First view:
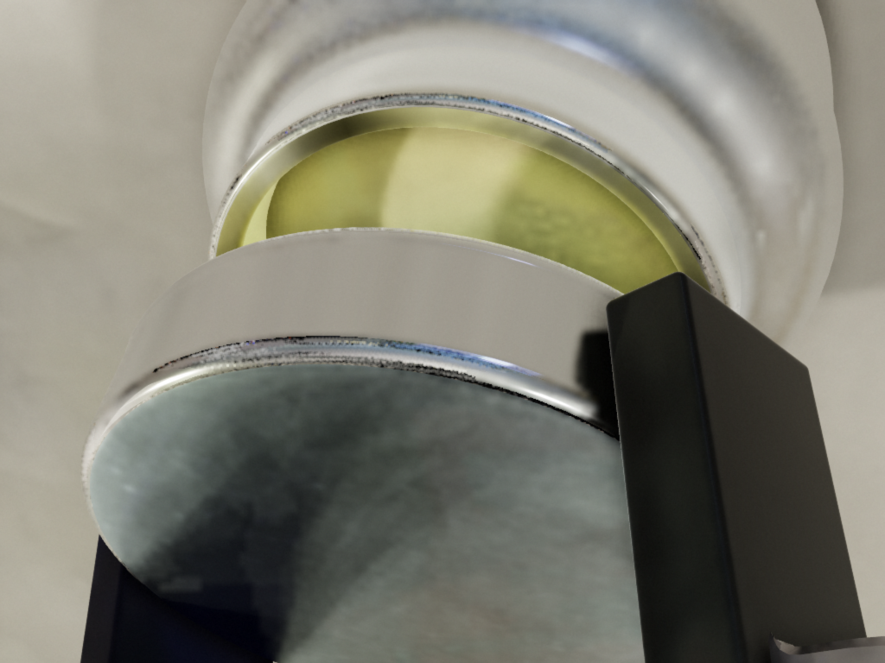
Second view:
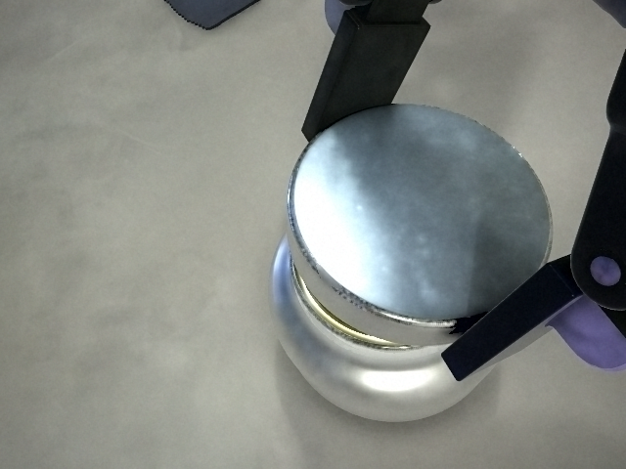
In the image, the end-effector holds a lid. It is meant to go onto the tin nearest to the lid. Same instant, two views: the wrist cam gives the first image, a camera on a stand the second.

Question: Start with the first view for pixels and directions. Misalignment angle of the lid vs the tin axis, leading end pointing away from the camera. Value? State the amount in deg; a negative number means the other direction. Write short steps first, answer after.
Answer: If it were straight, the lid would be seen about 48° from end-on
It's seen about 56° from end-on
Its tail end leans 56 - 48 = 8° away from the camera, so its leading end points toward the camera
Answer: -8
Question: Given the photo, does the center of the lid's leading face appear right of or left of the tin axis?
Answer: right
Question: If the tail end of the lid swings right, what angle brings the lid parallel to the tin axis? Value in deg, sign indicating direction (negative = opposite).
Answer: -7
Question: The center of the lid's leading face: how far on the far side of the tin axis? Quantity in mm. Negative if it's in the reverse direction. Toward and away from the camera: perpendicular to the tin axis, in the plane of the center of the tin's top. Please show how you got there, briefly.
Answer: The first view: leading end at [428, 454], tin at [455, 342]
The second view: leading end at [408, 227], tin at [390, 247]
Let g be the gap along the axis, d the offset away from the first view's camera, and s the offset to the right in the first view
s ≈ 1.4 mm
In the first view it looks 11.8 mm out along the axis: 0.67 g + 0.75 d - 0.01 s = 11.8
In the second view it looks 4.6 mm across the axis (right is positive): 0.93 d + 0.37 s = 4.6
Solving: g = 12.7 mm, d = 4.4 mm
Answer: 4.4
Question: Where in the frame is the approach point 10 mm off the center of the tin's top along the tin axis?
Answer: [432, 403]
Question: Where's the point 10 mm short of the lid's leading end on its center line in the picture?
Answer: [411, 538]
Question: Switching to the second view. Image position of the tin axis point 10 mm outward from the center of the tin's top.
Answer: [390, 231]
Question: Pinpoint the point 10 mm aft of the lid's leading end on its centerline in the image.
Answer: [417, 206]
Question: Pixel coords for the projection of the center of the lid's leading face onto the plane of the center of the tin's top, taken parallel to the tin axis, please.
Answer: [406, 248]
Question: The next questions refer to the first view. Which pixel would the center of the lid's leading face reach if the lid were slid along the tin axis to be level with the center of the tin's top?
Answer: [457, 374]
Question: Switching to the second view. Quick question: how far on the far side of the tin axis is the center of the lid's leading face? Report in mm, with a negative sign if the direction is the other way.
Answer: -0.1
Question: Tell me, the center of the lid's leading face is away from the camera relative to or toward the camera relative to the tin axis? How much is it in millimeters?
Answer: toward, 0.1 mm
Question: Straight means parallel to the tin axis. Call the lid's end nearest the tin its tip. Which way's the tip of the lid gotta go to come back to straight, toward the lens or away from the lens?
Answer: Away
